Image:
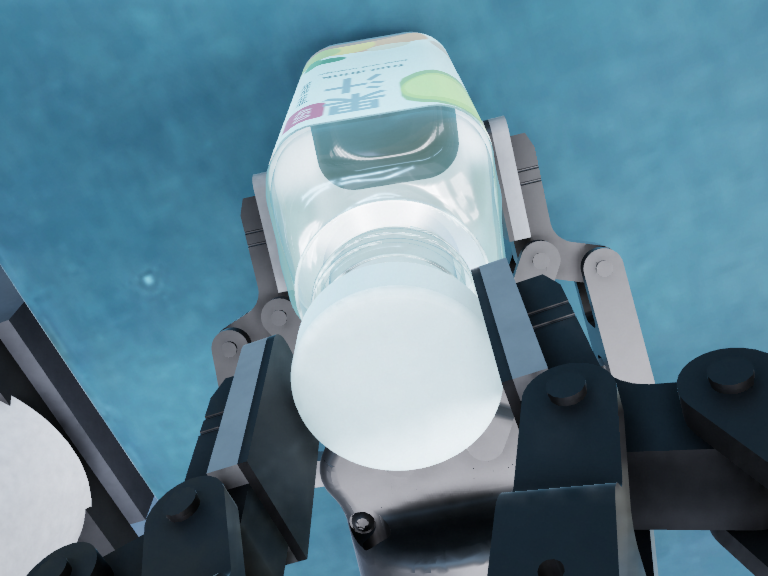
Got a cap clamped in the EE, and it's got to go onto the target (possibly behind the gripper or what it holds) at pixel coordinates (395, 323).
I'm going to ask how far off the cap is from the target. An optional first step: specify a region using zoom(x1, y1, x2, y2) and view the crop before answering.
zoom(270, 170, 560, 460)
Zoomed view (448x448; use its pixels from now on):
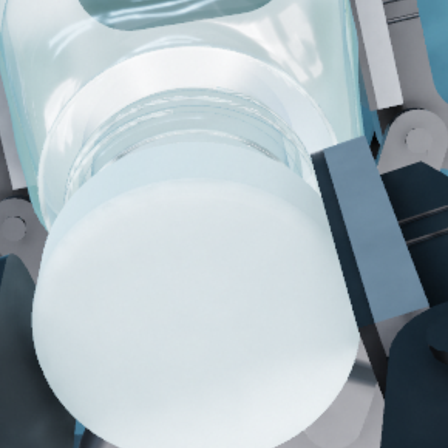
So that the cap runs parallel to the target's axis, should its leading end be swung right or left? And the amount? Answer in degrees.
Left, 1.4 deg
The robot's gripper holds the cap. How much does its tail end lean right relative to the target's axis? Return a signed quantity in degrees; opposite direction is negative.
-1.4
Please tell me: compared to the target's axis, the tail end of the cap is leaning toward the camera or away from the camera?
Toward
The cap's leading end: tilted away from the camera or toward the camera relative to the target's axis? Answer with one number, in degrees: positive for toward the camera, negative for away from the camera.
-4.0
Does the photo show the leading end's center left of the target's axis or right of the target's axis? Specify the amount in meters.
Left, 0.0001 m
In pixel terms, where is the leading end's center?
[195, 285]
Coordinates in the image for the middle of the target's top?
[194, 237]
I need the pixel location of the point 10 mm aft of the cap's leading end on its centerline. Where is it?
[196, 327]
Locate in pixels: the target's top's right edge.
[315, 231]
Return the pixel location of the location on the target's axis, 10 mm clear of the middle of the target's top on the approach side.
[196, 278]
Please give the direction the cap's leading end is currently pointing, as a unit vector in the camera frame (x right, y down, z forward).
[0.01, -0.41, 0.91]
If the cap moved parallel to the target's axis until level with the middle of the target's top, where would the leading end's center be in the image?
[193, 239]
